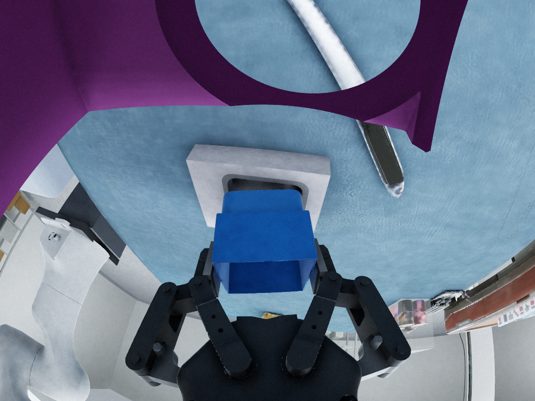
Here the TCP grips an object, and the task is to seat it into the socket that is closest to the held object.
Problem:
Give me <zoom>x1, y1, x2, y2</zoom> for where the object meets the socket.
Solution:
<zoom>200, 150, 370, 320</zoom>
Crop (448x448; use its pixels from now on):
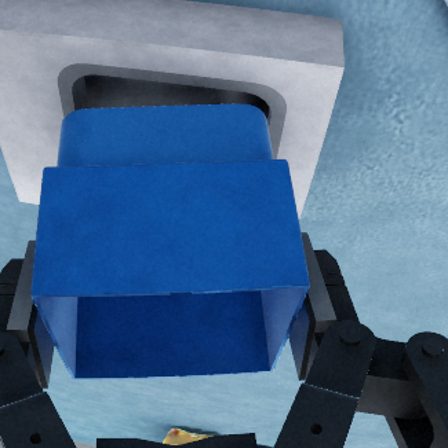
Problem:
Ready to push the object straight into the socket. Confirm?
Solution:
No. Swing the object's back end 11° left, pivoting on its leading end. Move the object 3 mm away from the camera. Then slide it straight in.
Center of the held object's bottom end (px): (164, 168)
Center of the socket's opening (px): (169, 148)
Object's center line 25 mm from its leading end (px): (167, 238)
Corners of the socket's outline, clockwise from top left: (68, 71), (274, 95), (253, 211), (89, 188)
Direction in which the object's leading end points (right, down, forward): [-0.04, -0.76, 0.64]
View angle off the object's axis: 53°
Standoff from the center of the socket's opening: 10 mm
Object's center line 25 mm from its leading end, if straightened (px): (150, 237)
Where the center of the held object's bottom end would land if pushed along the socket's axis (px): (170, 143)
